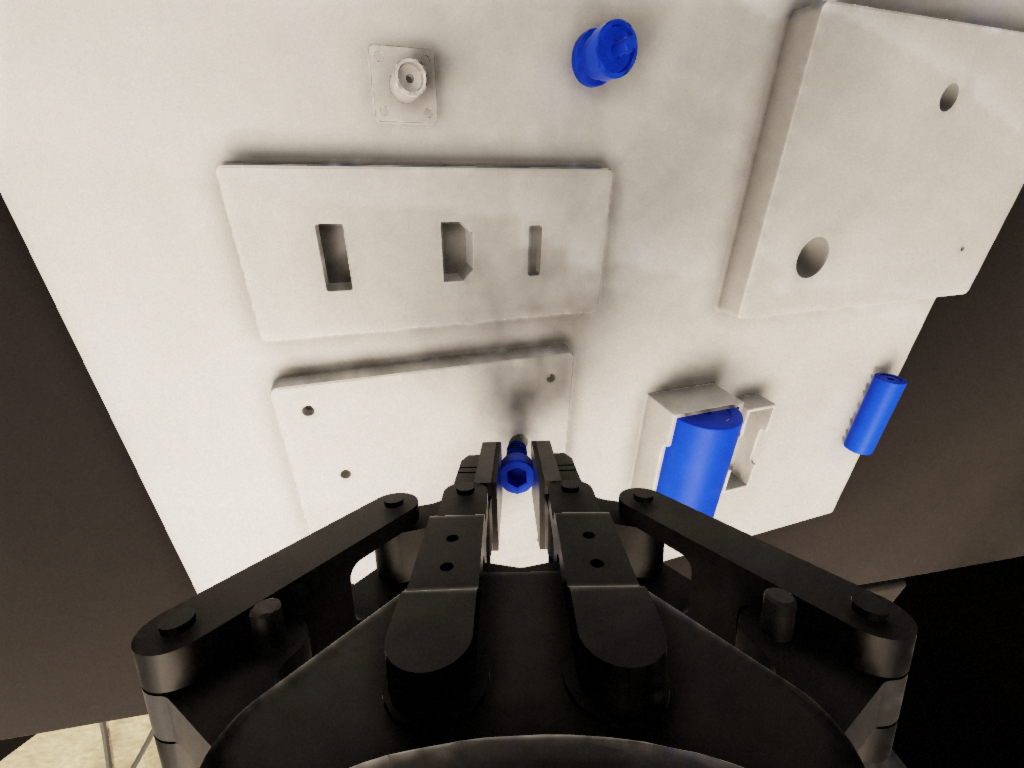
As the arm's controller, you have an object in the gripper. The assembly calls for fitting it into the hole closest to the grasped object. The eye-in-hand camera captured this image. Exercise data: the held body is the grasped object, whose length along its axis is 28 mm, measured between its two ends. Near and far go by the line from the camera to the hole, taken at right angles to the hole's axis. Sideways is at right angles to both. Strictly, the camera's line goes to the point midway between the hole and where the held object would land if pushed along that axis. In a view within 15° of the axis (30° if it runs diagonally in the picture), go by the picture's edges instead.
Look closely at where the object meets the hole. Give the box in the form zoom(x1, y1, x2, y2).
zoom(470, 410, 570, 510)
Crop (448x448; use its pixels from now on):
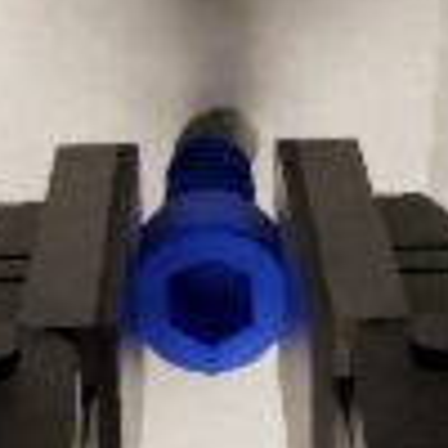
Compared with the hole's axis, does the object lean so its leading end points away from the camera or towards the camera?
away
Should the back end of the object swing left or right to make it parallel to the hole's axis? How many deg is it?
right, 9 degrees
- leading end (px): (209,177)
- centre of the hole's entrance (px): (218,148)
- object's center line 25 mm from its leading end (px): (209,285)
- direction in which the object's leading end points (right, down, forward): [0.01, -0.20, 0.98]
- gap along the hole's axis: 4.1 mm
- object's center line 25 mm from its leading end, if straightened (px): (306,351)
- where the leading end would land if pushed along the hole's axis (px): (195,152)
